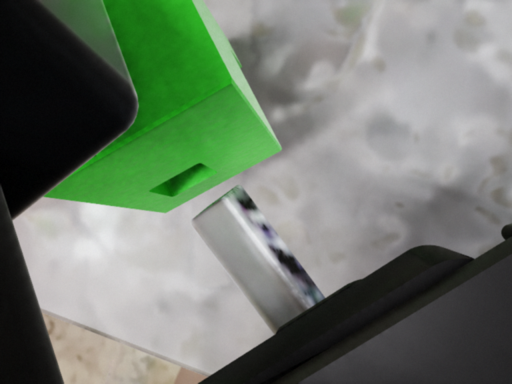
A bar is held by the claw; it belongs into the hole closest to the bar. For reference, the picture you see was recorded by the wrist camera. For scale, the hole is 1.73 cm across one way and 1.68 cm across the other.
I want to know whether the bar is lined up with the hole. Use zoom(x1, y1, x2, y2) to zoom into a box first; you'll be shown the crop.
zoom(110, 84, 410, 384)
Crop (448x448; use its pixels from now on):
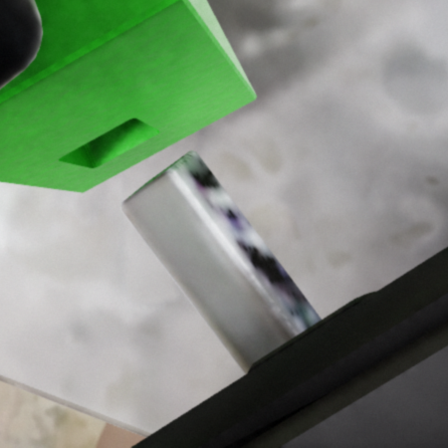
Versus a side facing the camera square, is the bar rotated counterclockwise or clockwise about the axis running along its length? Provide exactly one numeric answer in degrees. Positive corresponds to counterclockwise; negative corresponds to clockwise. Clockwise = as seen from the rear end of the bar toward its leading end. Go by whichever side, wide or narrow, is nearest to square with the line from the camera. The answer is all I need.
28
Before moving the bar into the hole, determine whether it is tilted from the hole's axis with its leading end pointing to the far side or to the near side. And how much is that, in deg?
near side, 14°
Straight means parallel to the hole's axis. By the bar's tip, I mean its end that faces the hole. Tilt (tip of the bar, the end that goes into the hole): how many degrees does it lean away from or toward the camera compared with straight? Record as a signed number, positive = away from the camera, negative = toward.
-14°
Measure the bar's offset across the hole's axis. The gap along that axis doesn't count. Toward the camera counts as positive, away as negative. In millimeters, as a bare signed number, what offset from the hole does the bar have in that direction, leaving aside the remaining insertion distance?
-5
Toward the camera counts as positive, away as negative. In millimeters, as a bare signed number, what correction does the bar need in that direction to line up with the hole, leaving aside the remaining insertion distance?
5
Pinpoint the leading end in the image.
[156, 175]
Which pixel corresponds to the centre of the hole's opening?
[112, 145]
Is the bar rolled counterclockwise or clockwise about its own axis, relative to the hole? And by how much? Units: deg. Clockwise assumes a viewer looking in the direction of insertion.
counterclockwise, 15°
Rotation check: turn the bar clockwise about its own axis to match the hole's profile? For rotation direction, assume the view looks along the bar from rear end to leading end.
yes
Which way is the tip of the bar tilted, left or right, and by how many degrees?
Left, 12 degrees
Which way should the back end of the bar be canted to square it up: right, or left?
It should be canted left.
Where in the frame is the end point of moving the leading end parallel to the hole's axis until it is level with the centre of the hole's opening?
[139, 139]
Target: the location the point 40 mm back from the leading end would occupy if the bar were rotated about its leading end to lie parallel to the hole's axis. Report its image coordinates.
[244, 361]
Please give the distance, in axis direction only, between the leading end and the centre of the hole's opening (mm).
8 mm
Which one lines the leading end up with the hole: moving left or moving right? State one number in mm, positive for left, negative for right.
5
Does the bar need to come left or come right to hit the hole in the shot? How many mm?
Left, 5 mm
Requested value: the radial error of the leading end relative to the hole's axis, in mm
7 mm
